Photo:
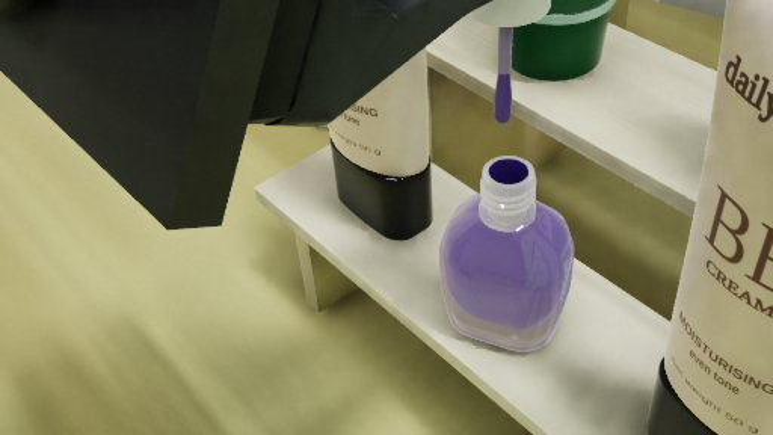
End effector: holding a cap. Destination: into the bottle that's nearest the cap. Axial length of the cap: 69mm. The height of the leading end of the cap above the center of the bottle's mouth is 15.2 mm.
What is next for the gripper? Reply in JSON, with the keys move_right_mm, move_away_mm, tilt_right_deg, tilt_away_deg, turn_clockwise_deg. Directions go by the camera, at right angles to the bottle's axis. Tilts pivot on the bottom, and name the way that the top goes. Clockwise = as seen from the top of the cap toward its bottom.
{"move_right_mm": 1.7, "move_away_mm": 0.7, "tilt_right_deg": -1, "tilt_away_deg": -1, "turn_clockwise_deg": 0}
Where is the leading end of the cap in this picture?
(502, 119)
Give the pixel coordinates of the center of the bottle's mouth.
(508, 170)
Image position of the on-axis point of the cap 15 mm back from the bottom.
(504, 60)
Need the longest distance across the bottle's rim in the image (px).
39
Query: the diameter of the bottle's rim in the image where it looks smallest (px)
25
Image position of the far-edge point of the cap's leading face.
(502, 114)
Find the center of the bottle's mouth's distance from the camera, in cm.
20.8 cm
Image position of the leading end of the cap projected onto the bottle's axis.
(510, 118)
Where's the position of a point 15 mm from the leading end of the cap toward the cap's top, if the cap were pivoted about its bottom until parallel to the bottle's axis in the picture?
(503, 61)
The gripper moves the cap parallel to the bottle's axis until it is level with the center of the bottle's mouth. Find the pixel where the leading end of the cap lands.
(501, 172)
